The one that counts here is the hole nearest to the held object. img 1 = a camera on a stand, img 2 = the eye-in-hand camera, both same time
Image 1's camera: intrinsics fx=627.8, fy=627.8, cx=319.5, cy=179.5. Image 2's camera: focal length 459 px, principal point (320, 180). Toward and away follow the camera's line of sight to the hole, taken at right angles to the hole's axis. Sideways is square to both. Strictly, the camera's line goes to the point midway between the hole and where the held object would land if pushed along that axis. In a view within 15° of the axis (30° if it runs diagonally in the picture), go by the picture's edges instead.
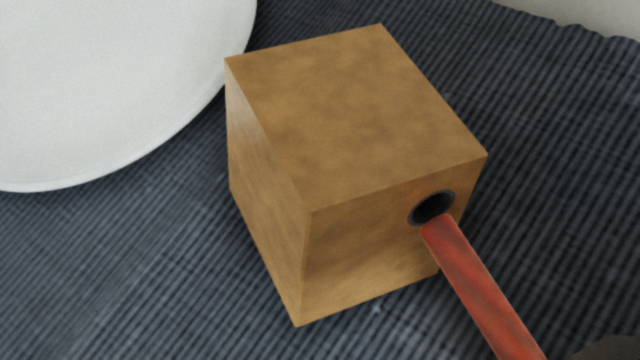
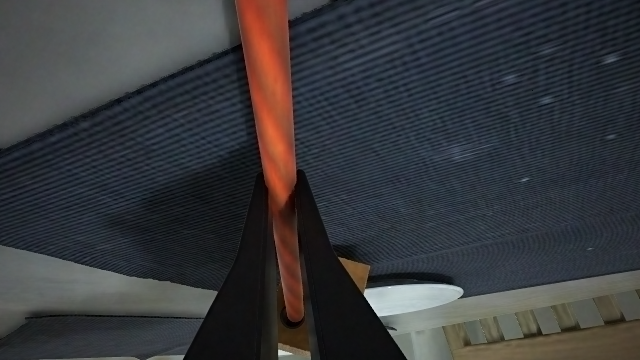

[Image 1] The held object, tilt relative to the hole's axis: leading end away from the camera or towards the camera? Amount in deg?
7.0° towards
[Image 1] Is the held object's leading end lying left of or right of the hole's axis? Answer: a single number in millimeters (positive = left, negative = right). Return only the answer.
1.5
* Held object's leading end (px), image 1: (434, 223)
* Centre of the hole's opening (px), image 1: (431, 208)
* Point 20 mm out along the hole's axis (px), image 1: (480, 278)
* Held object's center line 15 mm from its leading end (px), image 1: (470, 279)
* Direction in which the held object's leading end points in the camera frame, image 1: [-0.44, -0.78, 0.45]
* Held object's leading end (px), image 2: (295, 313)
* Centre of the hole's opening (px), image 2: (292, 315)
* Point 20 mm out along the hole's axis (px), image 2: (291, 309)
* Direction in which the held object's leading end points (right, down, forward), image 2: [-0.01, 0.53, 0.85]
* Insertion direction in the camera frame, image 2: [-0.02, 0.42, 0.91]
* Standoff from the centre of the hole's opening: 3.6 mm
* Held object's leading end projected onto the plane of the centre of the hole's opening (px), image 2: (295, 315)
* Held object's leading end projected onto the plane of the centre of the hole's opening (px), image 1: (425, 212)
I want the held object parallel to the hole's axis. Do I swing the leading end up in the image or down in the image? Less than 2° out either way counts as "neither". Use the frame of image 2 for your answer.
Up
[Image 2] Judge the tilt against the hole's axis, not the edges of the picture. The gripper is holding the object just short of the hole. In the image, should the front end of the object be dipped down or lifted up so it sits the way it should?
up
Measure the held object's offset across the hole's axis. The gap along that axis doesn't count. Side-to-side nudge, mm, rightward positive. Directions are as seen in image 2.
-1.5 mm
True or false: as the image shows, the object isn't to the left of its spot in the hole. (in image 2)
True
